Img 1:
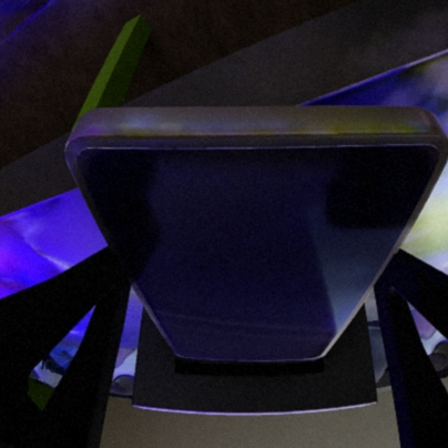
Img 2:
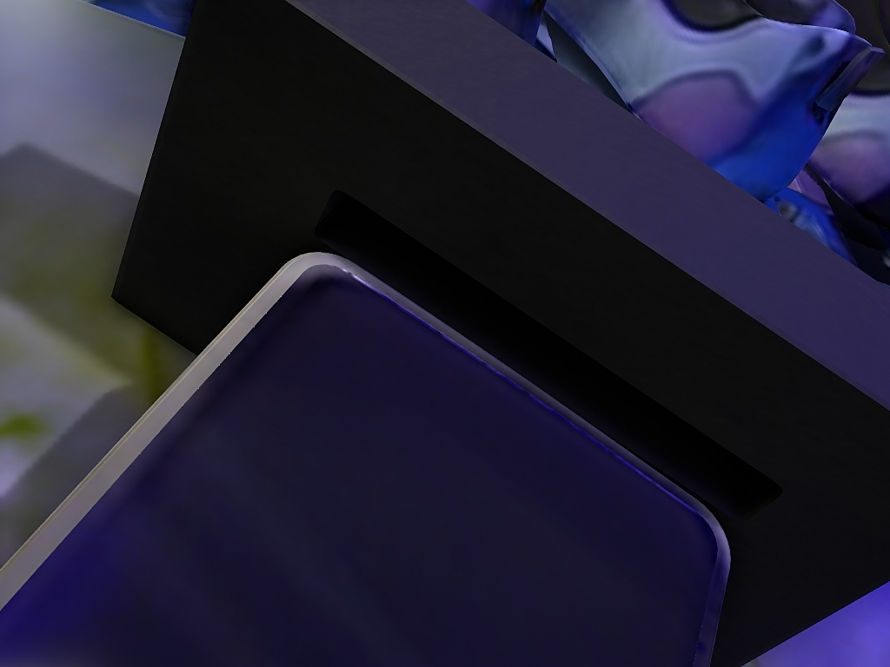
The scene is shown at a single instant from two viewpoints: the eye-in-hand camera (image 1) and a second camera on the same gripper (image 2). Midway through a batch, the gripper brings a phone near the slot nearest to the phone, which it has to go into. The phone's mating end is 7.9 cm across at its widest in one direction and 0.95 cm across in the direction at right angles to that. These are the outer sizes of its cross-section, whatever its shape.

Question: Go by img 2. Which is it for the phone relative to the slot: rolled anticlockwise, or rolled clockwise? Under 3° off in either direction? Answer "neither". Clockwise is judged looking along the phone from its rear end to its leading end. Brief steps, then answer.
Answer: Across its leading end, its midline runs from (329, 265) to (700, 521)
Matched to the slot, that would run from (327, 268) to (703, 519)
So it's rolled about 1° clockwise
=> neither
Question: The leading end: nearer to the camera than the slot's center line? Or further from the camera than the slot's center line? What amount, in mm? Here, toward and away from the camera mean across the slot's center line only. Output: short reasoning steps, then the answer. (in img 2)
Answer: Leading end at (516, 394), slot at (544, 360)
Gap along the axis ≈ 1.8 mm
Pushed straight in, it lands at (520, 387)
Its miss has a component of 35.2 px further from the camera
Scale that way ≈ 4.87 px/mm
Offset = 35.2 / 4.87 = 7.2 mm
=> further, 7.2 mm
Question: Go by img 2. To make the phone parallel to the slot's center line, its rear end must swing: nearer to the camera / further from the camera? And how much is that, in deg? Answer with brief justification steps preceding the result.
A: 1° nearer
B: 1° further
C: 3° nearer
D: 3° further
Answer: If it were straight, the phone would be seen about 43° from end-on
It's seen about 46° from end-on
Its rear end leans 46 - 43 = 3° further from the camera, so its leading end points nearer to the camera
=> C
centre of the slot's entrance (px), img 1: (249, 366)
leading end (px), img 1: (249, 353)
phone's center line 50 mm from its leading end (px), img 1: (251, 325)
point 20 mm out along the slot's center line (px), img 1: (250, 360)
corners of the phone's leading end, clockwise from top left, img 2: (339, 245), (720, 508), (683, 534), (319, 283)
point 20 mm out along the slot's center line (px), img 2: (502, 447)
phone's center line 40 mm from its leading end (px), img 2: (410, 601)
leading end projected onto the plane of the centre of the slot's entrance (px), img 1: (249, 353)
